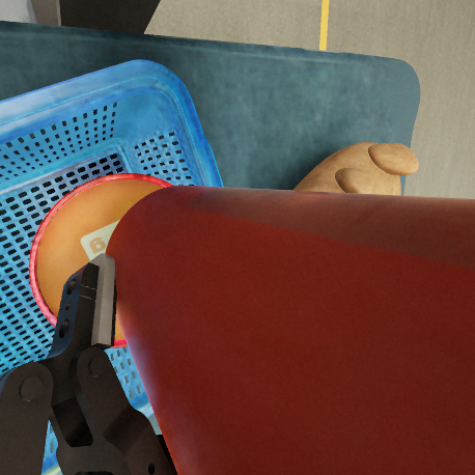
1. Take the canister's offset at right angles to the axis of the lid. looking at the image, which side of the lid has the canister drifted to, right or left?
right
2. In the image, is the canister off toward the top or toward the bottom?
Top
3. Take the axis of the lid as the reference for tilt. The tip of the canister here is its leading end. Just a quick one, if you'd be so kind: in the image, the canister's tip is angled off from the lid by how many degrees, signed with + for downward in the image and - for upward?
-6°
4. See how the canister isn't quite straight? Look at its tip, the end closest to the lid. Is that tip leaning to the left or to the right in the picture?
Left
